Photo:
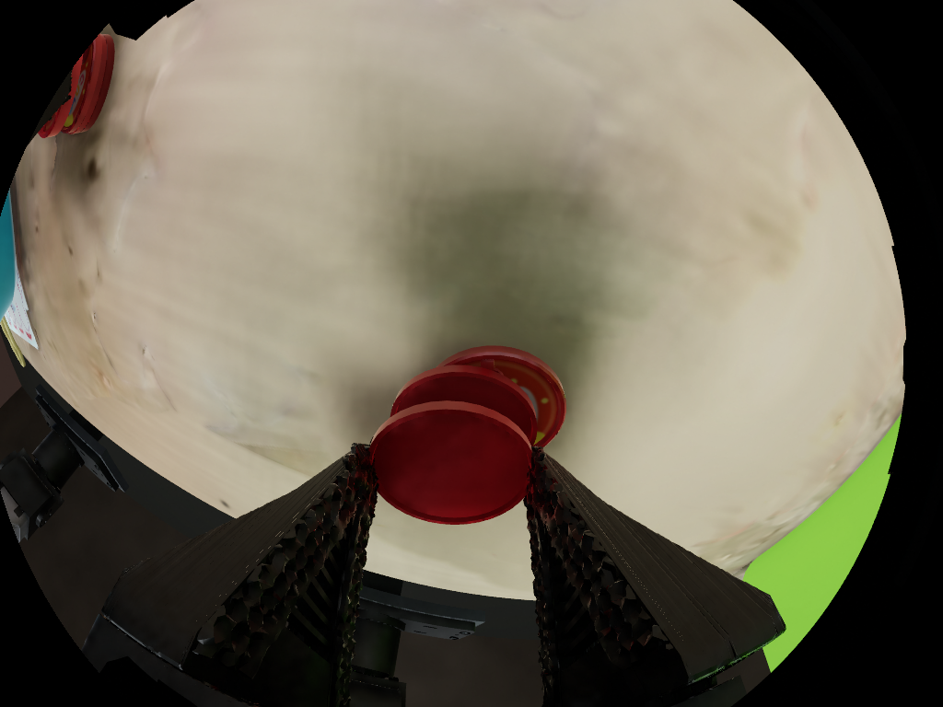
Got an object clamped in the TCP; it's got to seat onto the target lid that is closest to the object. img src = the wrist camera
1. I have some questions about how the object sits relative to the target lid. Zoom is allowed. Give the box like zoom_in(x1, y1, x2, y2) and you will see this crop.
zoom_in(340, 230, 650, 540)
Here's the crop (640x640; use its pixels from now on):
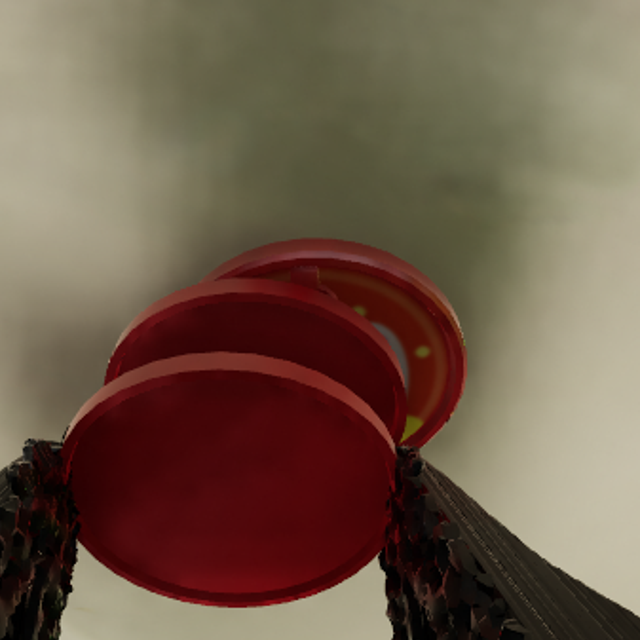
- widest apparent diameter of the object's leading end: 338 px
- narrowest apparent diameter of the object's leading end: 236 px
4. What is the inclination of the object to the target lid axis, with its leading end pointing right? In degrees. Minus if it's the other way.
-3
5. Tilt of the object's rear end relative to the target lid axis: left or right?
right
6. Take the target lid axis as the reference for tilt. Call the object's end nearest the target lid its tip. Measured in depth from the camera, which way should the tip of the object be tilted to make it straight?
Toward the camera
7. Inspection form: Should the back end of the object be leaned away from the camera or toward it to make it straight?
The back end should be leaned 5° away from the camera.
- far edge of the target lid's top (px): (240, 510)
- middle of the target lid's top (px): (253, 418)
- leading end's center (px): (229, 488)
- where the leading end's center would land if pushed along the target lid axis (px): (239, 416)
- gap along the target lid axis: 15.3 mm
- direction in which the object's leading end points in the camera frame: [-0.01, -0.45, 0.90]
